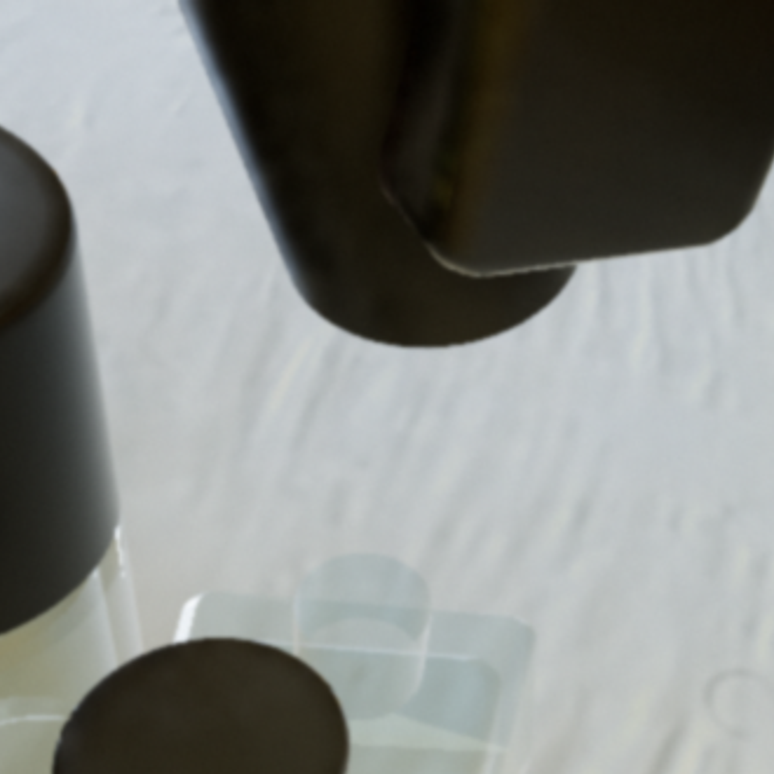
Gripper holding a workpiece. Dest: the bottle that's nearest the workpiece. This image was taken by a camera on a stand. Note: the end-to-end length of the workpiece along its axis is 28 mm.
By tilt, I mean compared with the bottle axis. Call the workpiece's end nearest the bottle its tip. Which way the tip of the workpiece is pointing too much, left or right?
It points too much to the right.
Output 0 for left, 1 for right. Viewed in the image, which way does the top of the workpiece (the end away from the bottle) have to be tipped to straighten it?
1
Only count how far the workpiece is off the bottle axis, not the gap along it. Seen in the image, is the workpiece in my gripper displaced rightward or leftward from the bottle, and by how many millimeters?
Rightward, 2.9 mm
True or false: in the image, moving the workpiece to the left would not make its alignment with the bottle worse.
True
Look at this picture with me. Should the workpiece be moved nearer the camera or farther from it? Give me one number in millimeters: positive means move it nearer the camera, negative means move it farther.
-3.8 mm
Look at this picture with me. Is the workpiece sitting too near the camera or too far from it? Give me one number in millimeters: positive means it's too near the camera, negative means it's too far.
+3.8 mm
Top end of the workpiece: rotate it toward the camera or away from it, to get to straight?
Away
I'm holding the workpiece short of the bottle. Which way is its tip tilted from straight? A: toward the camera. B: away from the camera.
B
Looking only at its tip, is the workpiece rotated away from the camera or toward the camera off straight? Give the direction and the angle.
Away from the camera, 8.2°
